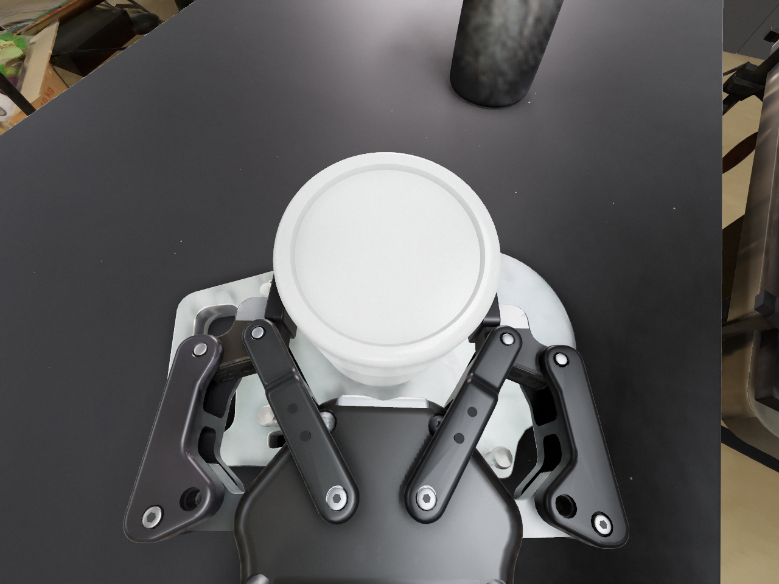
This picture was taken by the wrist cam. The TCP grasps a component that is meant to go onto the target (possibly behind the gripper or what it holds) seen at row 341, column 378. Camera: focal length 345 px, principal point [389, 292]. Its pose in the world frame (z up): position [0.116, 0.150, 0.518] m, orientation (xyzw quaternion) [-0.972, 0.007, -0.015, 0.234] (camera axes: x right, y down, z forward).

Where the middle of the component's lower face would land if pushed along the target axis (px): [381, 330]
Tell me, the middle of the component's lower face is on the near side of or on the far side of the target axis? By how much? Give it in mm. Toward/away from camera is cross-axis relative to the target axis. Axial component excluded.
Far side, 8 mm
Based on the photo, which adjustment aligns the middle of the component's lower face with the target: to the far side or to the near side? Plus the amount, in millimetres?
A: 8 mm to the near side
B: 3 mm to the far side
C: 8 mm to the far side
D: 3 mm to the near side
A
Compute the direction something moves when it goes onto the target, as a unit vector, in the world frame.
[0.00, 0.00, -1.00]
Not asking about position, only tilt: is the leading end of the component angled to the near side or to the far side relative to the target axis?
Far side
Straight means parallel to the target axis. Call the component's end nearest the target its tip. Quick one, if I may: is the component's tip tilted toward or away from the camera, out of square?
Away
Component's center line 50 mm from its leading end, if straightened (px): [382, 282]
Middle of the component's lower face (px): [382, 319]
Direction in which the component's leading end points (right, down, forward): [-0.04, 0.24, 0.97]
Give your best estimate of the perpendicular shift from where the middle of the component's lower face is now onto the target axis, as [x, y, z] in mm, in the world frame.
[-2.4, -7.9, 0.0]
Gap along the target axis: 21 mm
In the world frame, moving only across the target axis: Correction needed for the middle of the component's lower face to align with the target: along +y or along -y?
-y
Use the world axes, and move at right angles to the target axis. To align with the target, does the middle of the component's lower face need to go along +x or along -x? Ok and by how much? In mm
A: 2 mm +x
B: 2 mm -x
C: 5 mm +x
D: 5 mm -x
B
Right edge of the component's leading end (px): [446, 319]
